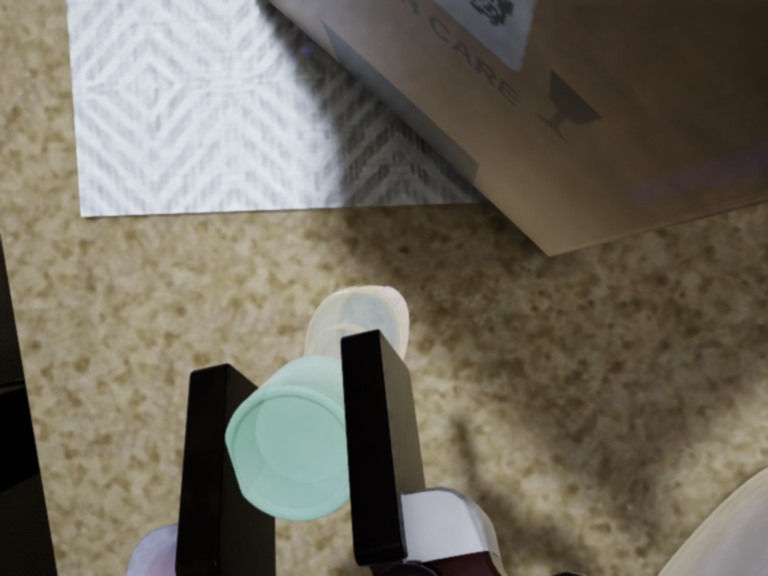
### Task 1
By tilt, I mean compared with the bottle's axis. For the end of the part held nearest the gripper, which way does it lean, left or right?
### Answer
left
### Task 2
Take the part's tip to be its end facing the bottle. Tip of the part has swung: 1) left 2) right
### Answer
2
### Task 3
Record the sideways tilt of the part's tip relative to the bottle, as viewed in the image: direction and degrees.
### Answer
Right, 3°
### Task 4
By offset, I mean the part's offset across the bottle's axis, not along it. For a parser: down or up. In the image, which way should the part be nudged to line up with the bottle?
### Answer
up
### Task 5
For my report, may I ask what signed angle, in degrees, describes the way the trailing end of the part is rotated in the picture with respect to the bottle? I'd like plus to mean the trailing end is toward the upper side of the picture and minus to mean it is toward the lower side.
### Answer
-7°
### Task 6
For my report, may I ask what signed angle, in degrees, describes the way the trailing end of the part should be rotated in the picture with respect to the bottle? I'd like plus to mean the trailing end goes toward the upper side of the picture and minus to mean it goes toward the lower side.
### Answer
+7°
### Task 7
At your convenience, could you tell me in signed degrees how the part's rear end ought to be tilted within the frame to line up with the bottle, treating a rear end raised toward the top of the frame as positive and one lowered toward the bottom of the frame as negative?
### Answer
+7°
